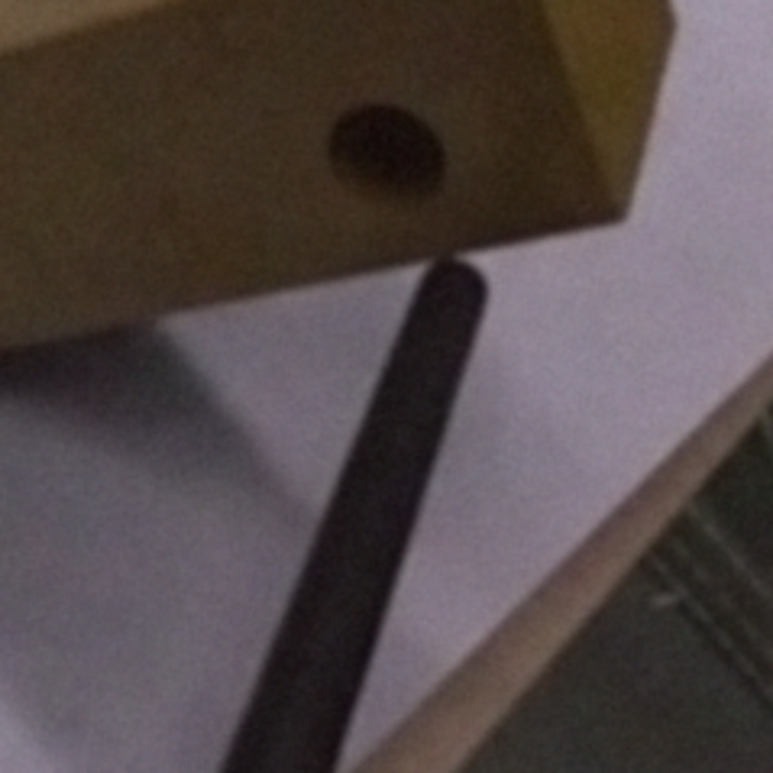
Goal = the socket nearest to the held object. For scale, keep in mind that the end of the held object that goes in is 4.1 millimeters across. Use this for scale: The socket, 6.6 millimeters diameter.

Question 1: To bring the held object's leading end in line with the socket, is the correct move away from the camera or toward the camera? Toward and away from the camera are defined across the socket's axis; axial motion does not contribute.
toward

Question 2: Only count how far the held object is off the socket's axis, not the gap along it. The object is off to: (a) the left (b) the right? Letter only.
b

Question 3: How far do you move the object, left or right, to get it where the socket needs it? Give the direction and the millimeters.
6.0 mm left

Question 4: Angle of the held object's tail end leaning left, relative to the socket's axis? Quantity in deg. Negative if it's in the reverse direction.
0

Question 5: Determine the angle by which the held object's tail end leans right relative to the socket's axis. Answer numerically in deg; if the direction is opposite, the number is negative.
0

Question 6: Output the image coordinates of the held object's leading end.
(457, 279)

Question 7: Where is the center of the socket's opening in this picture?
(386, 159)

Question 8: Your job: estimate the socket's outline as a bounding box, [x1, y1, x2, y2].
[327, 103, 447, 212]

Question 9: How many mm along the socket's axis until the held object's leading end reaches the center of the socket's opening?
1.6 mm

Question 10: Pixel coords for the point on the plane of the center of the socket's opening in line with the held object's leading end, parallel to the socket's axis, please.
(464, 262)

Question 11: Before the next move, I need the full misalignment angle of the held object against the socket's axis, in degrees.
1°
